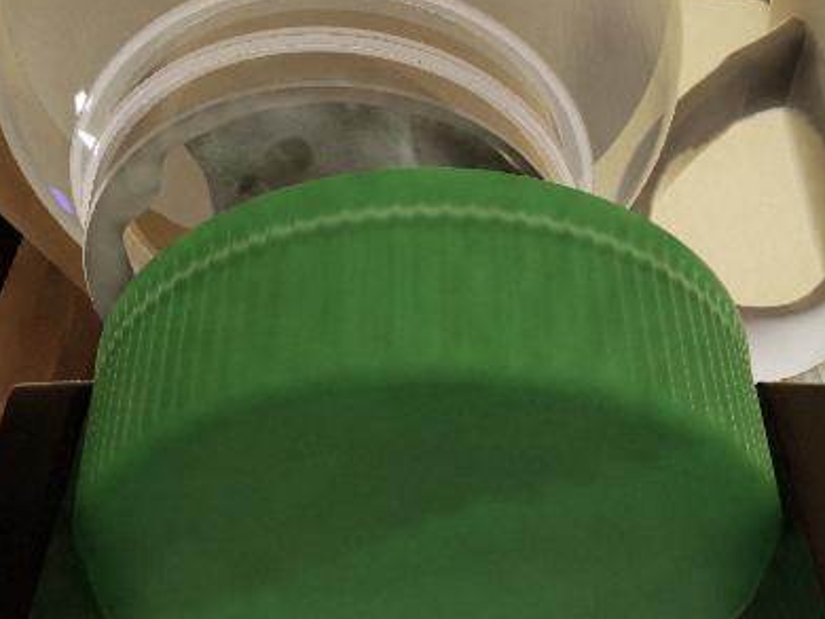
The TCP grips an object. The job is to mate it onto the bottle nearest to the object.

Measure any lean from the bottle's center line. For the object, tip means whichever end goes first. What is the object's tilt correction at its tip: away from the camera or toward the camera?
The tip needs 4° away from the camera.
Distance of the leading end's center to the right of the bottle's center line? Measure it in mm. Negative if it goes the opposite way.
8.6
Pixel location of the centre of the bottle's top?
(334, 287)
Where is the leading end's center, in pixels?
(425, 400)
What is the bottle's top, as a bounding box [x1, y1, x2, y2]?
[79, 84, 579, 438]
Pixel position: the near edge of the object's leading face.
(434, 164)
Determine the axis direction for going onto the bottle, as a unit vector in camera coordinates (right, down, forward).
[-0.04, -0.77, 0.63]
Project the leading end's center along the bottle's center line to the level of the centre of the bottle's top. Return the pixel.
(421, 284)
